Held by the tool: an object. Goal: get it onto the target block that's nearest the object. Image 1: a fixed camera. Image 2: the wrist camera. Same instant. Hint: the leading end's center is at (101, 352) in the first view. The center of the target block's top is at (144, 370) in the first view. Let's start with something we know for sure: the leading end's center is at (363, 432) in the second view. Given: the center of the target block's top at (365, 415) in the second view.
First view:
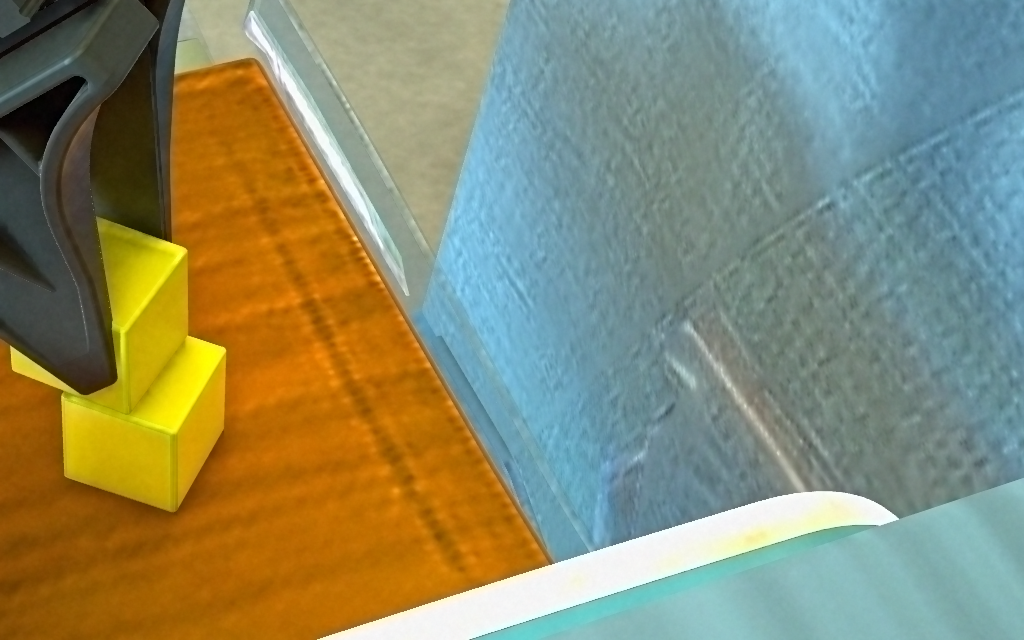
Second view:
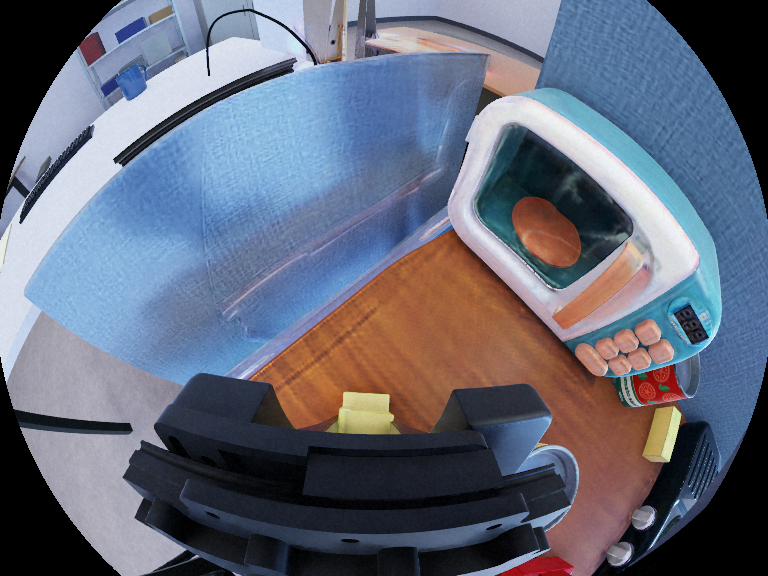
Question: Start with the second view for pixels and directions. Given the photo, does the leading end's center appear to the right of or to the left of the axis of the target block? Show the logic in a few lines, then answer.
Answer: Leading end at (363, 432), target block at (365, 415)
Gap along the axis ≈ 1.0 mm
Pushed straight on, it lands at (364, 431)
Its miss has a component of 1.2 px left
Scale that way ≈ 1.59 px/mm
Offset = 1.2 / 1.59 = 0.8 mm
Answer: Left

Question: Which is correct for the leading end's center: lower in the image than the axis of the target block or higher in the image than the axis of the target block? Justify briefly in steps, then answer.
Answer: Leading end at (363, 432), target block at (365, 415)
Gap along the axis ≈ 1.0 mm
Pushed straight on, it lands at (364, 431)
Its miss has a component of 16.8 px toward the bottom of the picture
Scale that way ≈ 1.52 px/mm
Offset = 16.8 / 1.52 = 11.1 mm
Answer: Lower

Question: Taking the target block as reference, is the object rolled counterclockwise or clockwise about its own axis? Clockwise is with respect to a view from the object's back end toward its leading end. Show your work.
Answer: Across its leading end, its midline runs from (341, 429) to (386, 434)
Matched to the target block, that would run from (341, 430) to (386, 432)
So it's rolled about 4° clockwise
Answer: Clockwise

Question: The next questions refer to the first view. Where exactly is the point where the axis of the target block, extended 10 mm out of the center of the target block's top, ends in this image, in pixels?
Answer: (144, 341)

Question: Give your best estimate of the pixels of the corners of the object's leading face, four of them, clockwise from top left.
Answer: (73, 289), (189, 334), (130, 418), (10, 371)

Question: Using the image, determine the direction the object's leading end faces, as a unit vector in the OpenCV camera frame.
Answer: [-0.09, 0.67, 0.74]

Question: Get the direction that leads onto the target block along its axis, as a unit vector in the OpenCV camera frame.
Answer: [-0.10, 0.69, 0.72]

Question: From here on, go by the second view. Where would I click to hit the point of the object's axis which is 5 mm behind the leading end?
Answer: (363, 433)

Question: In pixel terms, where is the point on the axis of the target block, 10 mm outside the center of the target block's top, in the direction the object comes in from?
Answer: (364, 416)

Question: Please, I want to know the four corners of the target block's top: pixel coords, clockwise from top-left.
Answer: (343, 391), (389, 393), (387, 437), (340, 435)

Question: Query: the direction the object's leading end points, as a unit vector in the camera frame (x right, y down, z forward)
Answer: [-0.07, 0.39, 0.92]

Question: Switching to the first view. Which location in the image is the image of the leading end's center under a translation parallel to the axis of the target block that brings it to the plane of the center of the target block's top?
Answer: (101, 355)
